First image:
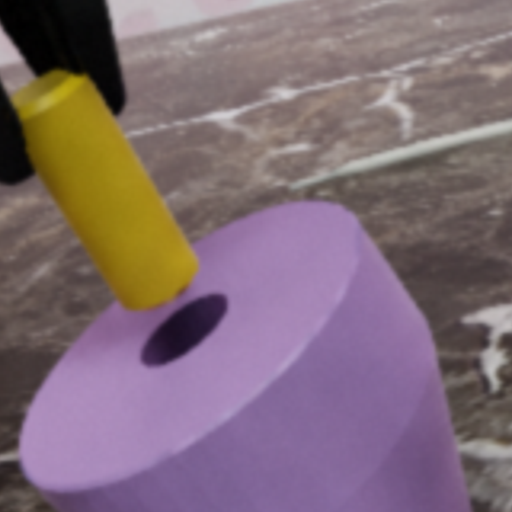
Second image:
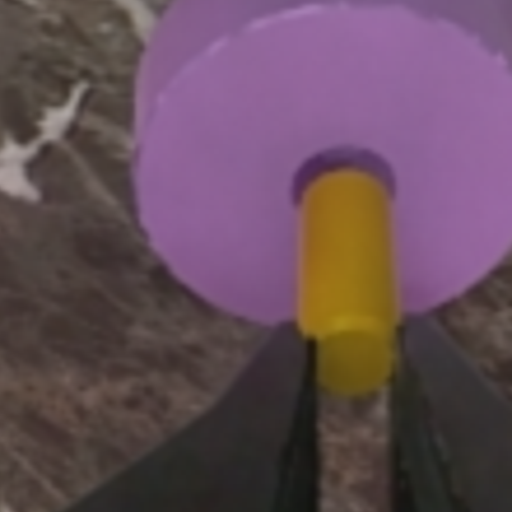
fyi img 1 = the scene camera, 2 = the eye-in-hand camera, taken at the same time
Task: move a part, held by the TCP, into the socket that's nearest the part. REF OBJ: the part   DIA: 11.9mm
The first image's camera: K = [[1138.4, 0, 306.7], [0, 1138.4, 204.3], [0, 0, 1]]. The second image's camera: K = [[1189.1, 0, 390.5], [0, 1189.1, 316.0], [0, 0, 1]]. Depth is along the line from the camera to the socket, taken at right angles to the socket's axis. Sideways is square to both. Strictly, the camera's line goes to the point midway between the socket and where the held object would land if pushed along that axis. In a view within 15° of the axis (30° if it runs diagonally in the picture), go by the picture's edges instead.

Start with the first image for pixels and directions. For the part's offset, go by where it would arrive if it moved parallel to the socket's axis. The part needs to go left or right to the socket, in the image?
Left

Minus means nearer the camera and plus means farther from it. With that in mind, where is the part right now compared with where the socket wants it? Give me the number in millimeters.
-4.1 mm

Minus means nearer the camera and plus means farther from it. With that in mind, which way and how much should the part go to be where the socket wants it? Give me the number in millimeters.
+4.1 mm

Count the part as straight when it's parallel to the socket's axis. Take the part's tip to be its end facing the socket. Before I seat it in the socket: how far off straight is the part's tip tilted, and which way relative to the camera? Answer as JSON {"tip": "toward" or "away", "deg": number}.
{"tip": "away", "deg": 5}

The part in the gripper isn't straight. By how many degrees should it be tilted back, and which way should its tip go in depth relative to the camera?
5°, tip toward the camera

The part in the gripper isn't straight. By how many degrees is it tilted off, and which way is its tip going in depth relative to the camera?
5°, tip away from the camera

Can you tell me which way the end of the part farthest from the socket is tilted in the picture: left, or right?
Right
